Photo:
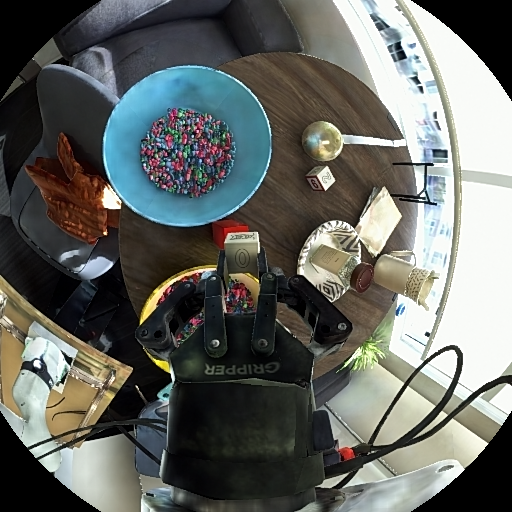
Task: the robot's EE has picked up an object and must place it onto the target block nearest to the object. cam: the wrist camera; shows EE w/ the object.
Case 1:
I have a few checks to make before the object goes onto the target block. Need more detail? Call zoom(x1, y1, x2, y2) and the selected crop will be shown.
zoom(180, 190, 280, 290)
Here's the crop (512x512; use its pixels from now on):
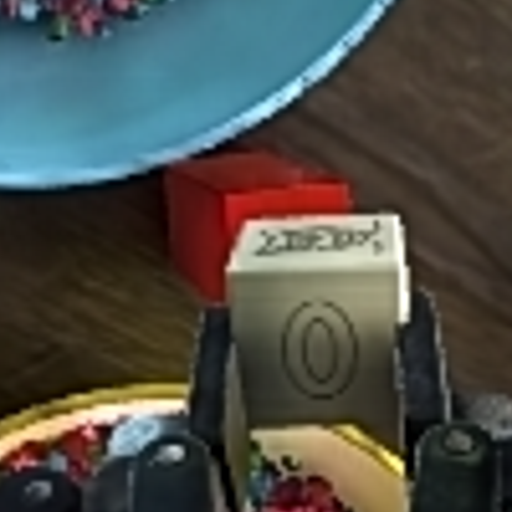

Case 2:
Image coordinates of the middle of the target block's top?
(290, 253)

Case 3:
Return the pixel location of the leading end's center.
(324, 289)

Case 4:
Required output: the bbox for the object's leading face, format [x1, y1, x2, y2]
[242, 211, 403, 362]

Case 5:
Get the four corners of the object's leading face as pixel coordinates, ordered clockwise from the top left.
(242, 219), (398, 211), (403, 355), (254, 362)

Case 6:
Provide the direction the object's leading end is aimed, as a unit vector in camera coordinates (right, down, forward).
[-0.03, -0.39, 0.92]

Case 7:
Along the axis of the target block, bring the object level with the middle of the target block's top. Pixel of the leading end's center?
(284, 261)

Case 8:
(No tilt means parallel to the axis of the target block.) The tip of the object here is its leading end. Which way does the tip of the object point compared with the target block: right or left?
Right

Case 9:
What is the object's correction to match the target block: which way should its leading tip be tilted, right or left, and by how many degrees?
Left, 22 degrees

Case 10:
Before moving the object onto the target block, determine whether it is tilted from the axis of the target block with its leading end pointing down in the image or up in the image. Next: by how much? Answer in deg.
6° up

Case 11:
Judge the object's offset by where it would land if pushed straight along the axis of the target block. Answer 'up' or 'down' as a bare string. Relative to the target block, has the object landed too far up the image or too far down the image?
down

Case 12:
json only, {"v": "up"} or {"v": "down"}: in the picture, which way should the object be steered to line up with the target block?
{"v": "up"}

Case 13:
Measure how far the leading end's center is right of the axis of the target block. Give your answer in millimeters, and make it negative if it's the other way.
-1.5
